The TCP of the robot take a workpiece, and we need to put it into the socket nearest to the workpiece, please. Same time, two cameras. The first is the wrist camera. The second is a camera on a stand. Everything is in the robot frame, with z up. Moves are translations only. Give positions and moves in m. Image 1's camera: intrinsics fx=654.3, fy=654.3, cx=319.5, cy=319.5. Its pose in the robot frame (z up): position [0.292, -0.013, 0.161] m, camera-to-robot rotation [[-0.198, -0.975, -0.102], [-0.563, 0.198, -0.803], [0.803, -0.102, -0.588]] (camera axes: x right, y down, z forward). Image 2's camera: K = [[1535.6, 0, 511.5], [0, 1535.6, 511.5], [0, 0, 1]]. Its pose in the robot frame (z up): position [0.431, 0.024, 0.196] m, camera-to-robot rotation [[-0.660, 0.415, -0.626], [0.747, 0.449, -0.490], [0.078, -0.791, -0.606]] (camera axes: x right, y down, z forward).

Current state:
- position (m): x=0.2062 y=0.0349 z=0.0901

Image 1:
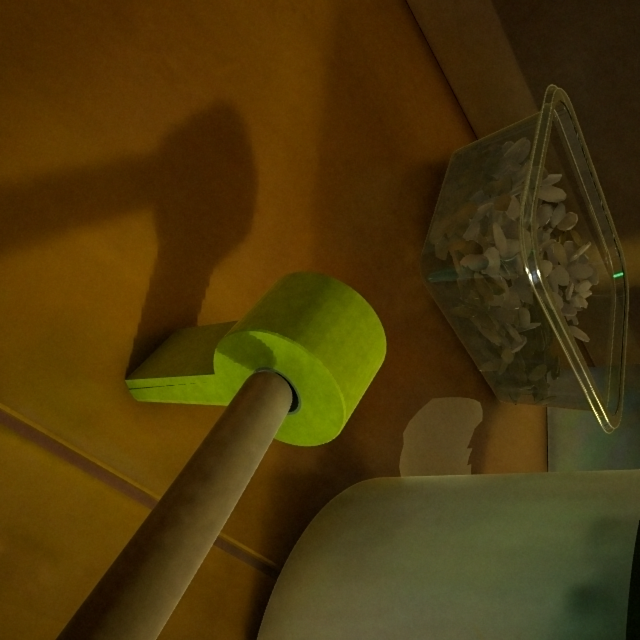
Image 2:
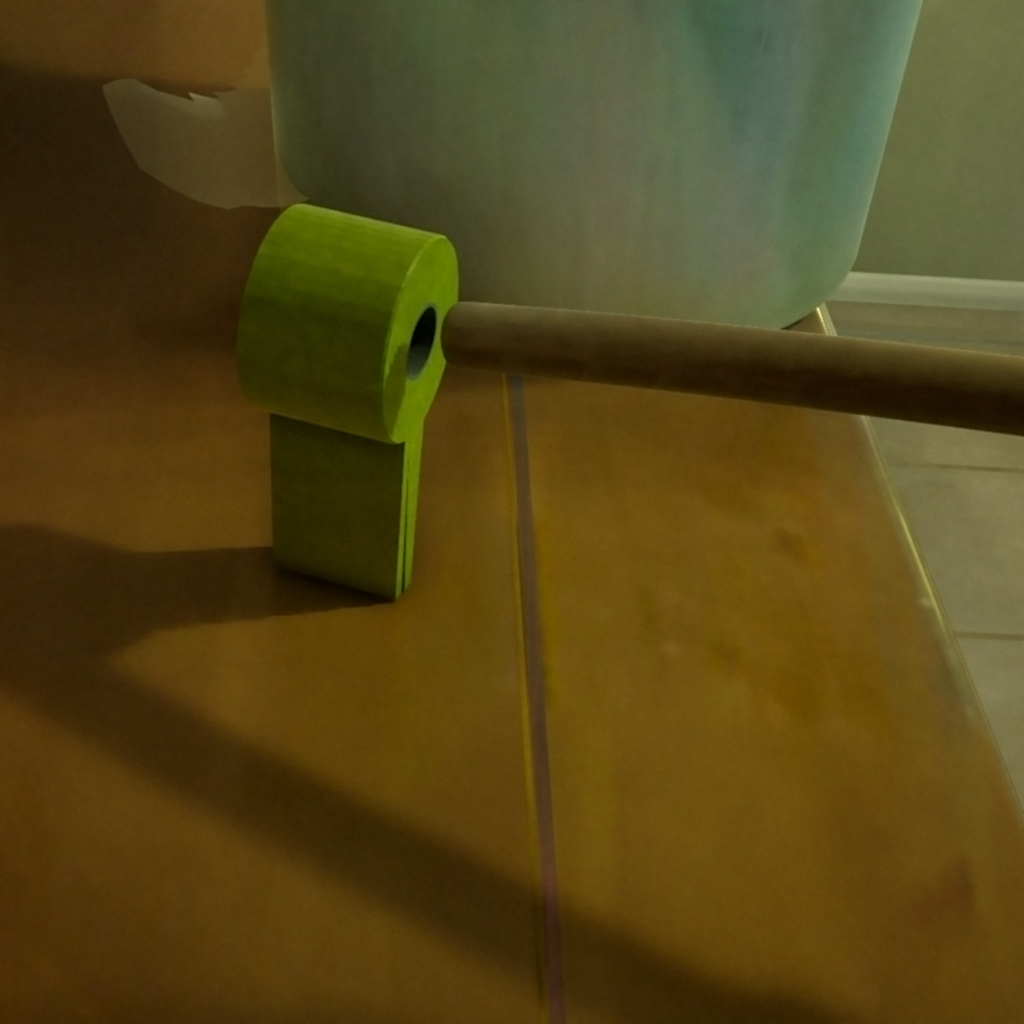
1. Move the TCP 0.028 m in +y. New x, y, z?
x=0.2062 y=0.0629 z=0.0901

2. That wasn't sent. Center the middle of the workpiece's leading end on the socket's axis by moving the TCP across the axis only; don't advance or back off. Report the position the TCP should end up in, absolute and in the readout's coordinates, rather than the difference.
x=0.2002 y=0.0323 z=0.0833
